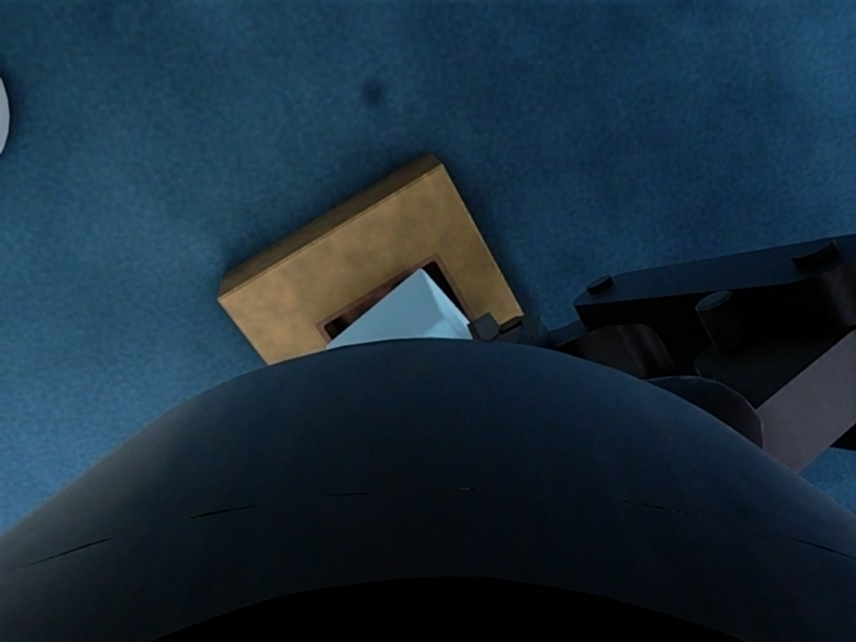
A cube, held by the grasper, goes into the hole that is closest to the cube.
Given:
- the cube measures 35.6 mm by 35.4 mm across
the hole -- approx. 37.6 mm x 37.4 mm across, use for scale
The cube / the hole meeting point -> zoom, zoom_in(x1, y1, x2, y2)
zoom_in(300, 190, 640, 530)
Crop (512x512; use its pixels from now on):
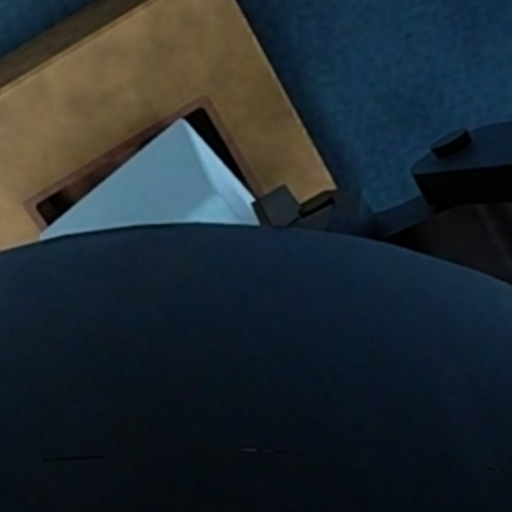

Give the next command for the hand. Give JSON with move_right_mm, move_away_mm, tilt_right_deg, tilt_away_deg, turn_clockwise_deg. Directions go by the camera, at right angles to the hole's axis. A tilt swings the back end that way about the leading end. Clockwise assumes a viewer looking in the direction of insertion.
{"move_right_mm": 0.1, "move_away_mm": 0.1, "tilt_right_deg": 1, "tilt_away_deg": 1, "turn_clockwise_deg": 10}
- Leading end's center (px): (167, 237)
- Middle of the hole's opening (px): (165, 229)
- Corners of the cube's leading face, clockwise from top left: (37, 234), (181, 115), (292, 240), (155, 349)
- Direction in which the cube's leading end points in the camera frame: [-0.16, -0.39, 0.91]
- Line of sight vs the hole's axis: 27 degrees
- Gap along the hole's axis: 3.8 mm
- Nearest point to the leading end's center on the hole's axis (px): (168, 237)
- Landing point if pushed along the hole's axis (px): (164, 229)
